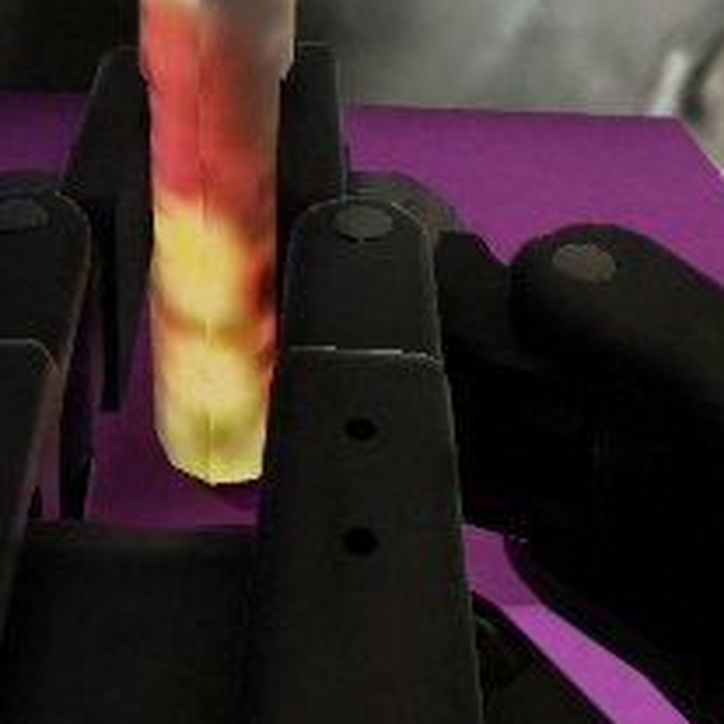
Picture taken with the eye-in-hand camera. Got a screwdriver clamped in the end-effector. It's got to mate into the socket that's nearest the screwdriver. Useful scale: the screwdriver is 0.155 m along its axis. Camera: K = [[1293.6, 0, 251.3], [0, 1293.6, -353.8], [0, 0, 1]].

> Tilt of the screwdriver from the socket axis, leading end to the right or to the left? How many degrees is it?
7.9° right
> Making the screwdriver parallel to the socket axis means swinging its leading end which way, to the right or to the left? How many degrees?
7.9° left
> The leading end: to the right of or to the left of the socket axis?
left
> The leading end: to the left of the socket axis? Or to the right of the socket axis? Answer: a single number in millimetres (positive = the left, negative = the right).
4.1
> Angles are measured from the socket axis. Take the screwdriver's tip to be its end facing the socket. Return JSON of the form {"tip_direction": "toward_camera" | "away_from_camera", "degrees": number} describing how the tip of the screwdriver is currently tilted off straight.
{"tip_direction": "away_from_camera", "degrees": 2.5}
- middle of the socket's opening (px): [256, 444]
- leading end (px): [227, 423]
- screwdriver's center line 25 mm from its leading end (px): [221, 253]
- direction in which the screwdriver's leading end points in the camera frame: [0.02, 0.97, 0.23]
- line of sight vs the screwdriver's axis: 45.7°
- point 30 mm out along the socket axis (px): [285, 235]
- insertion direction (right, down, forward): [-0.12, 0.97, 0.20]
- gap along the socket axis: 2.3 mm
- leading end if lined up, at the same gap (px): [259, 429]
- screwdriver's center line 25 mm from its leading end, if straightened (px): [250, 250]
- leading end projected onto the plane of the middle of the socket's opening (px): [225, 439]
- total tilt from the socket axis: 8.3°
